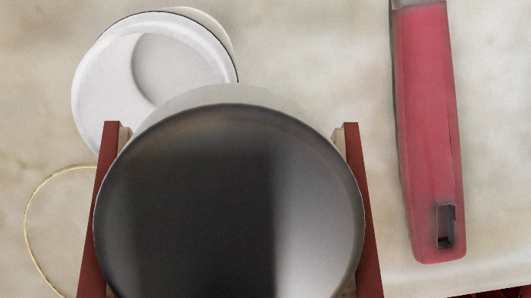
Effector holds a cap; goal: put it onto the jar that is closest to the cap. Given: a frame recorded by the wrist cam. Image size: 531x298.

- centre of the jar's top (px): (151, 106)
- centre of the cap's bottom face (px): (232, 192)
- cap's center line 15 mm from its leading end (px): (232, 222)
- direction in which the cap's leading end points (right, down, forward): [-0.08, -0.32, 0.94]
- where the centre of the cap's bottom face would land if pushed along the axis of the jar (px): (232, 156)
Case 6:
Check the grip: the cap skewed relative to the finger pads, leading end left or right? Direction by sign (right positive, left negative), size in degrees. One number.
-1
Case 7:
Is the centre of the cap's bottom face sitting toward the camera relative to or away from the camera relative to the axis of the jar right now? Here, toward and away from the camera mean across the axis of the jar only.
away
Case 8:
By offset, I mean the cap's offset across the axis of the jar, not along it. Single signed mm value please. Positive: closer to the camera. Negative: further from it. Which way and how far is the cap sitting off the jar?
-7
